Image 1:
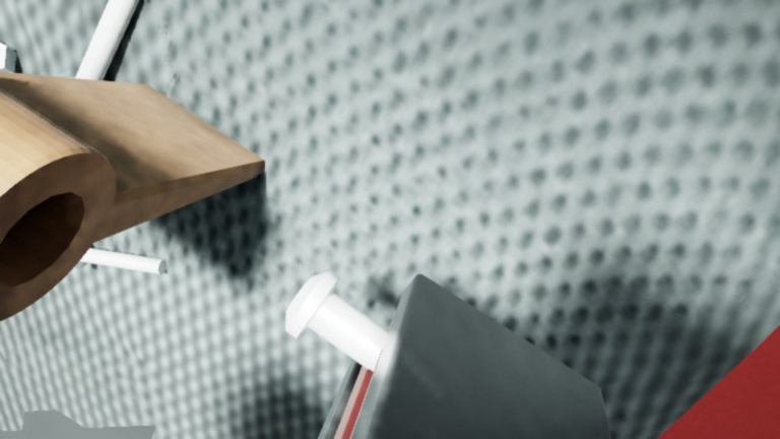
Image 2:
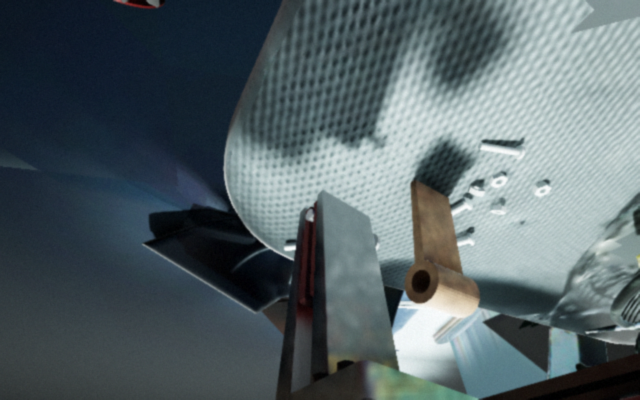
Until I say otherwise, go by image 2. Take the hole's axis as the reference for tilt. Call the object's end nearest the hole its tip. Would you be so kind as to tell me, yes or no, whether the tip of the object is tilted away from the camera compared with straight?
Yes
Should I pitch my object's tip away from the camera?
No.
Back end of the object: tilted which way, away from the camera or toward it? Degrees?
Toward the camera, 2°
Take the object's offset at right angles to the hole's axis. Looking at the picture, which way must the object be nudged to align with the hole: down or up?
Down
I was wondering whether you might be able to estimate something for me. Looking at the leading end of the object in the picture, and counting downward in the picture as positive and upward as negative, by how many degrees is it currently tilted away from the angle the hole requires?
+2°
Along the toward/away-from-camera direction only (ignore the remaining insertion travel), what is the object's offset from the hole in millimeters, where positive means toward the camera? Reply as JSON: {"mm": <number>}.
{"mm": -9}
